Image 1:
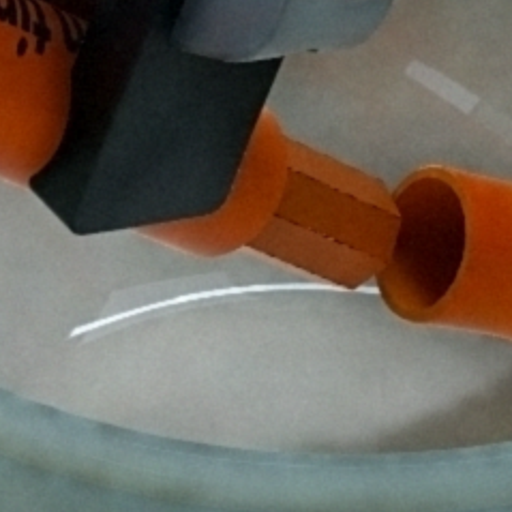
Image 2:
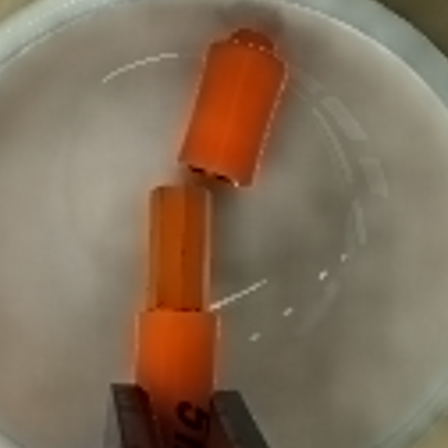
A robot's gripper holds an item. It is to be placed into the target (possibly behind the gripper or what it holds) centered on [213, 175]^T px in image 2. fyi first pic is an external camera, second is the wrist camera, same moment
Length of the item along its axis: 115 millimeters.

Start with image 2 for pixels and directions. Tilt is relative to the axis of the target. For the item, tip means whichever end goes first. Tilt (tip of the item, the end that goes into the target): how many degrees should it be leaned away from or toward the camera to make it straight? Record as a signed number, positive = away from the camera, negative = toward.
-13.0°
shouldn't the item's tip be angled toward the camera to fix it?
yes
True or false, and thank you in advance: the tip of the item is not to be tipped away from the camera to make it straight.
True
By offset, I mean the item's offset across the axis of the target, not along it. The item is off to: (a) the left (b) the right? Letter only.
a
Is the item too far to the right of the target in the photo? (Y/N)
N
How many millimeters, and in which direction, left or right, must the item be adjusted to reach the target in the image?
5.8 mm, right
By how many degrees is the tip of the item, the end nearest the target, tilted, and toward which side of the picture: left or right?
15.5° to the left
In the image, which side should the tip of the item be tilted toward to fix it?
Right
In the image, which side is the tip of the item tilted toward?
Left
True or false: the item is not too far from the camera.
False
